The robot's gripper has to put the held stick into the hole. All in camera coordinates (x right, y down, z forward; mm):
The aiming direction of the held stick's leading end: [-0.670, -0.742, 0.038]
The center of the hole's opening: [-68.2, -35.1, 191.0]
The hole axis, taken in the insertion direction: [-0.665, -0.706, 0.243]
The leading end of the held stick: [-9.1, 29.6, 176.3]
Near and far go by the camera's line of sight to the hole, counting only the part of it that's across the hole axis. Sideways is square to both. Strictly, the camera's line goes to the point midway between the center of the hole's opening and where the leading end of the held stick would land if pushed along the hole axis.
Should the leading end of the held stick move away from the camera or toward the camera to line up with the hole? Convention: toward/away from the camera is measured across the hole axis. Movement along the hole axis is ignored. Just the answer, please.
toward
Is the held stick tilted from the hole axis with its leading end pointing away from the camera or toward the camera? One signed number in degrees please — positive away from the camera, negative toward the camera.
-12
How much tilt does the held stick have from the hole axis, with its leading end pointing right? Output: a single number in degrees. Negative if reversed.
-1
